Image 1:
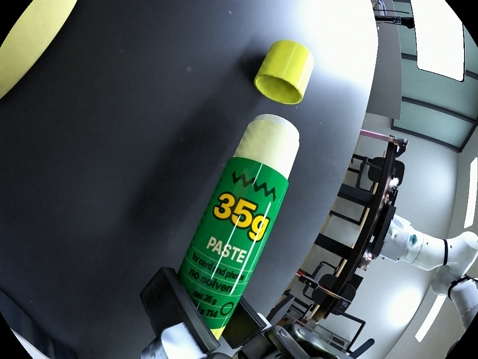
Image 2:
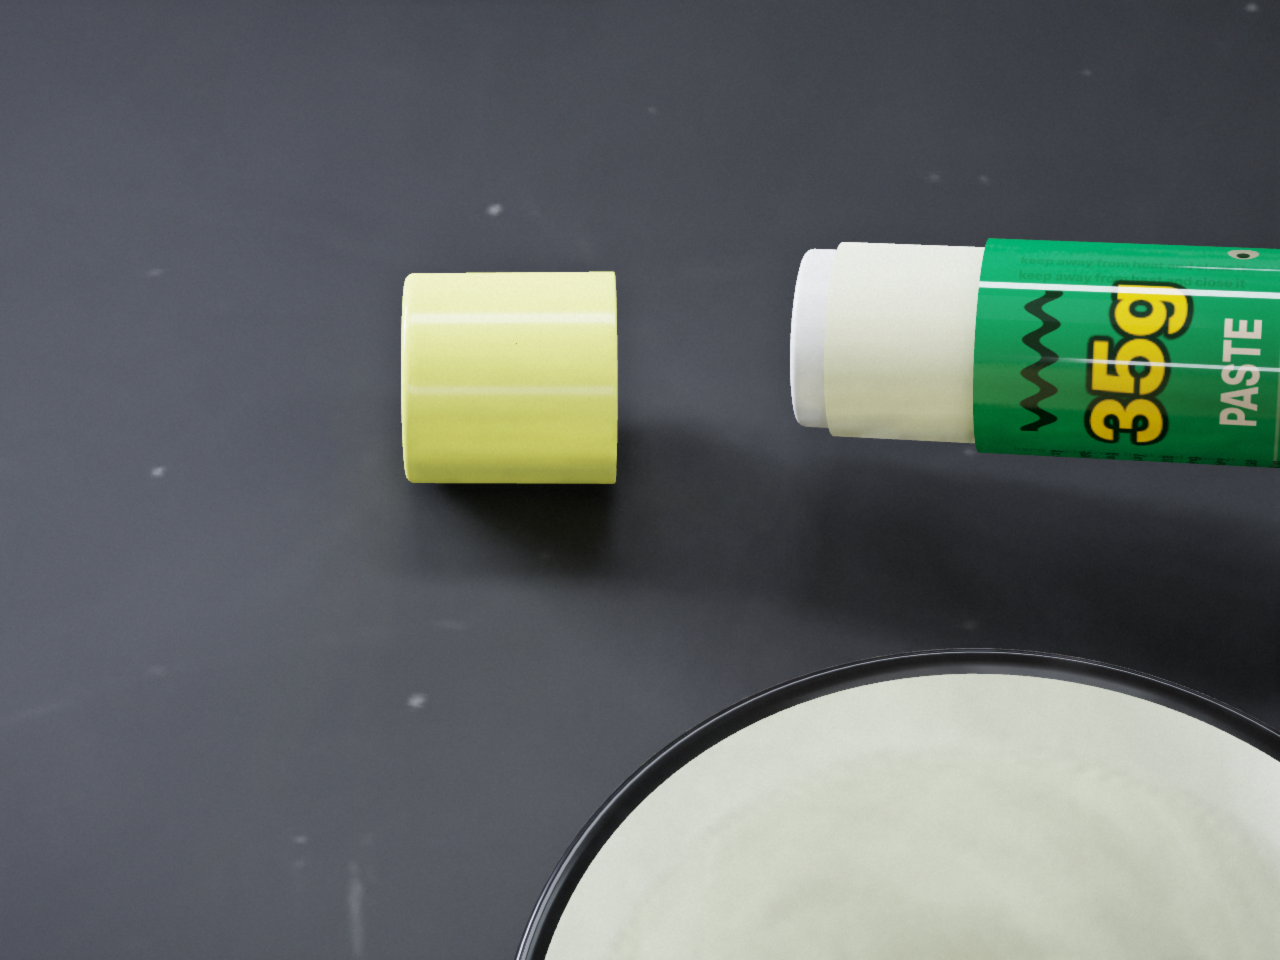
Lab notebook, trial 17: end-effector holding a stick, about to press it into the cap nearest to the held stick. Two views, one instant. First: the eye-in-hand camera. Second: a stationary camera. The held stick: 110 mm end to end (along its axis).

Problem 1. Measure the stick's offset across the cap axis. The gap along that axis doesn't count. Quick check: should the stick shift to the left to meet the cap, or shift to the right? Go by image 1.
It should shift to the left.
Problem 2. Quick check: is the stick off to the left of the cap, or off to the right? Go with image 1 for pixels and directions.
It's off to the right.
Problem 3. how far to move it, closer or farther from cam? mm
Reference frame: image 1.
farther, 8.6 mm
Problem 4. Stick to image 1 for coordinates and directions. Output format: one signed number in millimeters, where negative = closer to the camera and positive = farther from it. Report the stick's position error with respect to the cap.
-8.6
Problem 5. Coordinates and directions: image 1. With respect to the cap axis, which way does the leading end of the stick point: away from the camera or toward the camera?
Away
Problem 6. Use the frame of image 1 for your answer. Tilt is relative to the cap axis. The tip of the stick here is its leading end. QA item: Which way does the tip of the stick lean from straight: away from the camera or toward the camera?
The tip leans 14° away from the camera.
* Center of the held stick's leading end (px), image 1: [276, 129]
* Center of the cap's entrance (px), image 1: [277, 90]
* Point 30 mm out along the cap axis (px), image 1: [259, 135]
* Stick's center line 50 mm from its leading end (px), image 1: [236, 224]
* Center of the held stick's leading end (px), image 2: [803, 337]
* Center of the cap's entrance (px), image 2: [614, 377]
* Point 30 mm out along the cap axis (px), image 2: [824, 377]
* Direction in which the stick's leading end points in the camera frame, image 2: [-0.98, -0.05, 0.20]
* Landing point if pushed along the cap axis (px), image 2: [616, 337]
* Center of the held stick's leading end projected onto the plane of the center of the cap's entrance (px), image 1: [292, 88]
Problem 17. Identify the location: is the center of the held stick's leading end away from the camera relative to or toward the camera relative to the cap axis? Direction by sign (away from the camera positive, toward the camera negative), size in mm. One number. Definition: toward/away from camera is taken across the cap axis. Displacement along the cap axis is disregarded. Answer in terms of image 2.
-9.7
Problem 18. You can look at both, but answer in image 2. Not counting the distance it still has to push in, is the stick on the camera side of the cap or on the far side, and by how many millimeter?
On the camera side, 9.7 mm.
